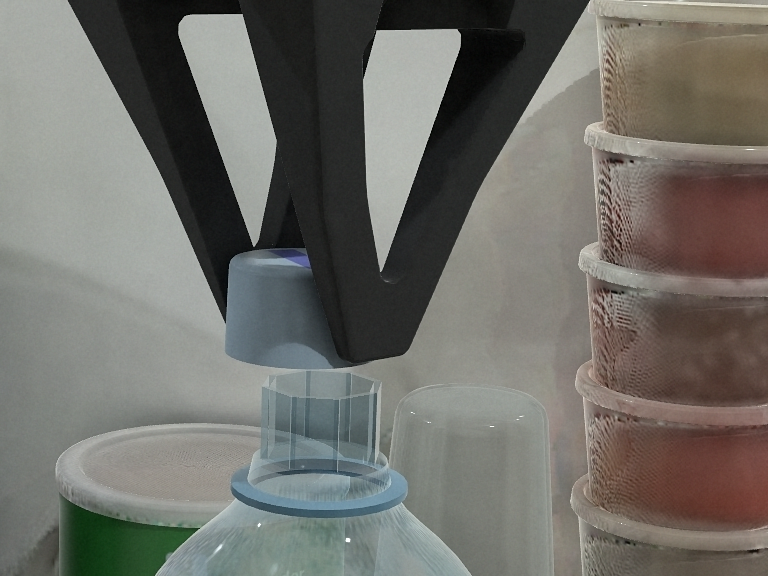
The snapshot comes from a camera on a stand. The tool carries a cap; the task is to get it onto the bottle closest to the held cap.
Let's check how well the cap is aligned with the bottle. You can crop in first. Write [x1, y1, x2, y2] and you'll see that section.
[150, 190, 430, 470]
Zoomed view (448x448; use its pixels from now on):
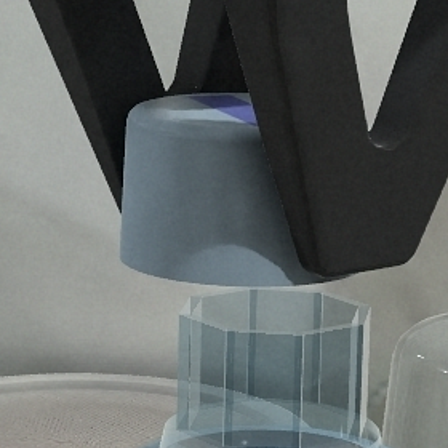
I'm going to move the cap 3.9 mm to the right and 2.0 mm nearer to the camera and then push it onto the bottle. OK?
Yes. It's already straight, so go ahead.
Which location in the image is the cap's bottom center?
(243, 259)
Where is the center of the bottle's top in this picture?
(275, 309)
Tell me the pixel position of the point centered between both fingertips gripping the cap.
(265, 244)
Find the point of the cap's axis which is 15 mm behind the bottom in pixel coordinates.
(247, 131)
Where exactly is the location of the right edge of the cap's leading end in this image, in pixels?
(367, 262)
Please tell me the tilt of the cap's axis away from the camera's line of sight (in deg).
78 degrees
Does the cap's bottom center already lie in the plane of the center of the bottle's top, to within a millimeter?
No
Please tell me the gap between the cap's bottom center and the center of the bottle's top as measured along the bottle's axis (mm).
5.4 mm
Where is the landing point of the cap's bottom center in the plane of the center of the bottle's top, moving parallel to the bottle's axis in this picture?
(242, 304)
